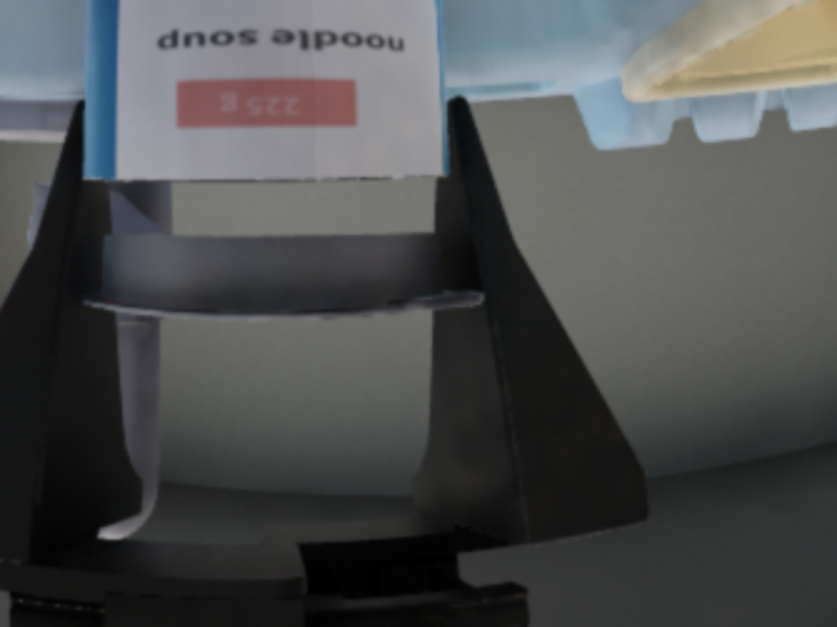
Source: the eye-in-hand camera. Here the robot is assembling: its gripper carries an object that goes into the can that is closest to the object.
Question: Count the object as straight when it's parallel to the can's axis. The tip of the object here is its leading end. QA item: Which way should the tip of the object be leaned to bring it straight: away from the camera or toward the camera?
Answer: The tip should be leaned 5° toward the camera.
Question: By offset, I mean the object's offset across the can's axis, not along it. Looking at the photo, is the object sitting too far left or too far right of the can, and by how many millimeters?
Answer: Too far right, 0.8 mm
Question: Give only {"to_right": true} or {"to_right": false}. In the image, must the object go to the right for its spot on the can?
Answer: {"to_right": false}
